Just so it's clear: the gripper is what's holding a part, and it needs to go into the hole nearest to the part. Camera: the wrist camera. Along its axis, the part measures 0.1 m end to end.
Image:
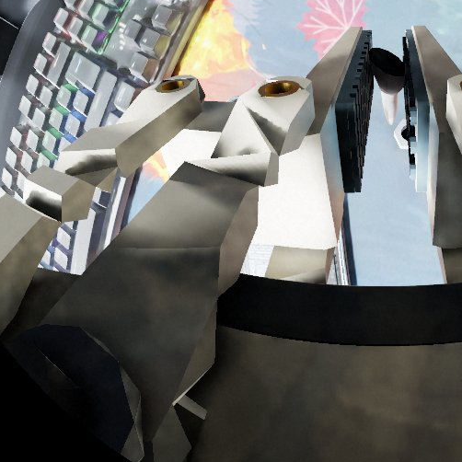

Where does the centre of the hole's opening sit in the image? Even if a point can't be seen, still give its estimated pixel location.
(409, 132)
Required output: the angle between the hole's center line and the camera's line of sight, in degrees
8°
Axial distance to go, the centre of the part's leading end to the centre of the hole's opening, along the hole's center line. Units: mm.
Hard to tell from nearly end-on: probably 0 to 16 mm. A look from the side would help.
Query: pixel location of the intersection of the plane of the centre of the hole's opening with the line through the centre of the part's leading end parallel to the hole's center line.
(391, 121)
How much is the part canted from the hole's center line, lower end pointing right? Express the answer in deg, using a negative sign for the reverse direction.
0
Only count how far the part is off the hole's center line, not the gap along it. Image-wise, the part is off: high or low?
High
